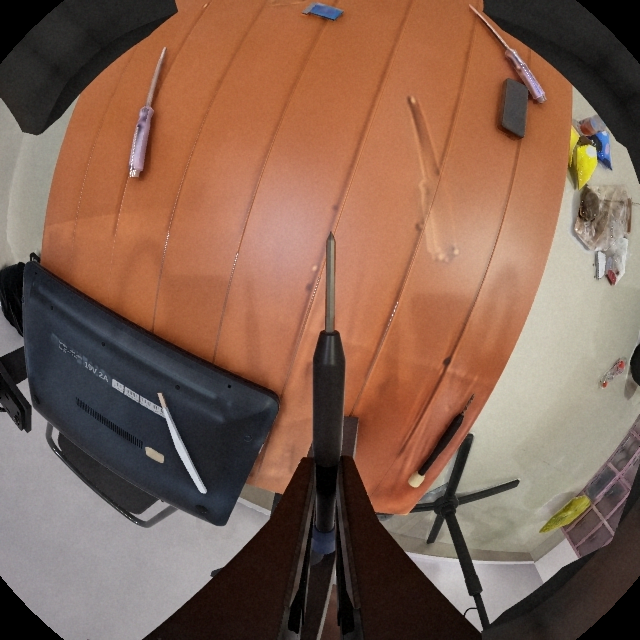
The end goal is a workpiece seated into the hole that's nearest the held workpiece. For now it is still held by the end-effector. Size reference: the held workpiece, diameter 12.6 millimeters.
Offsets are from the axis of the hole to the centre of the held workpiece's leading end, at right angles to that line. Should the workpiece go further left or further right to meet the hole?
left
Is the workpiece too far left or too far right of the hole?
right
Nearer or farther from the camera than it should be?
farther
